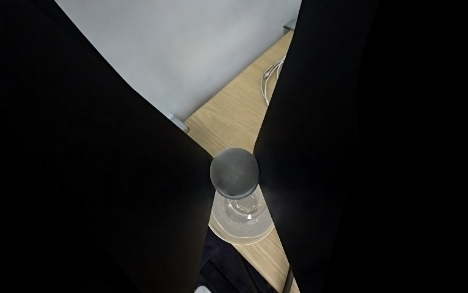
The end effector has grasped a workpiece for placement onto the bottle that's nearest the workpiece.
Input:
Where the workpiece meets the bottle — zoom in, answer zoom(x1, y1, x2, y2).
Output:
zoom(180, 120, 300, 240)
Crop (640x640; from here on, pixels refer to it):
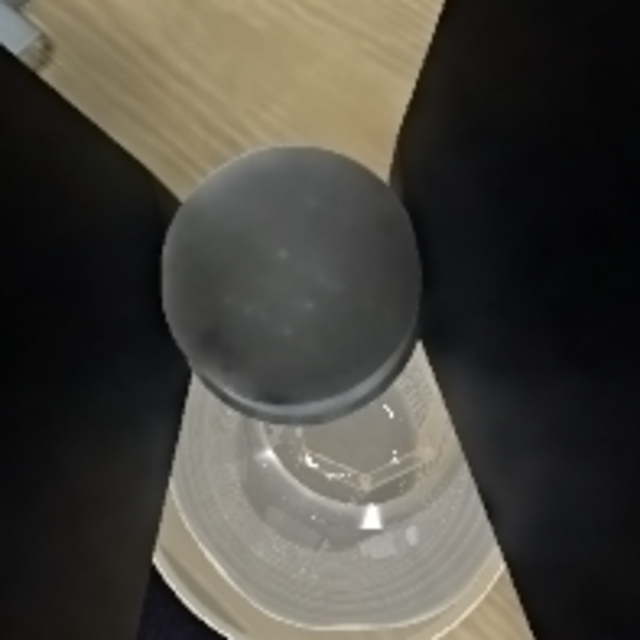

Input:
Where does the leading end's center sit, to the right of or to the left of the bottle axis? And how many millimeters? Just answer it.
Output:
Left, 8 mm

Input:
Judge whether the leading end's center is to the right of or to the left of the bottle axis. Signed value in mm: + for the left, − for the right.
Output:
8

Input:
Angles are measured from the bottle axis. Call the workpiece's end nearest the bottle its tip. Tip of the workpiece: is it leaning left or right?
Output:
Right.

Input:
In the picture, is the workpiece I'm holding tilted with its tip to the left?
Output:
No

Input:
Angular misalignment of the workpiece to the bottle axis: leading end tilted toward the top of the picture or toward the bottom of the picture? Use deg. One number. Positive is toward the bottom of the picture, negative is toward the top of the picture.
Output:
0

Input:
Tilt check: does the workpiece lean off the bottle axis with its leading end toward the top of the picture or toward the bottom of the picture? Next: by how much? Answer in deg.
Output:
0°

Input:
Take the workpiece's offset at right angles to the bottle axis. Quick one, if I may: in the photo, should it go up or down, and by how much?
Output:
Down, 10 mm

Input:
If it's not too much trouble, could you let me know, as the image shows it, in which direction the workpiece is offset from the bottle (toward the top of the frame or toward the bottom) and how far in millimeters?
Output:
Toward the top of the frame, 10 mm

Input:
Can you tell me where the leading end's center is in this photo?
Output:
[297, 291]

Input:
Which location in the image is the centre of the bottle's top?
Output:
[363, 386]

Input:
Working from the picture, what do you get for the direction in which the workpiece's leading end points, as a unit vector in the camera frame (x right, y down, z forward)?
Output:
[0.09, 0.41, 0.91]

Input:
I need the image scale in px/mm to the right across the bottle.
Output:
8.6

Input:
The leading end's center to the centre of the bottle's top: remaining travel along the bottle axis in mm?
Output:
Hard to tell from nearly end-on: about 0 to 9 mm. A look from the side would settle it.

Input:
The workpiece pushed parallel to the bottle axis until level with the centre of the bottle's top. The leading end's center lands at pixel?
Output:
[298, 303]

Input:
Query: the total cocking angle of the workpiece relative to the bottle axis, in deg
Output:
4°
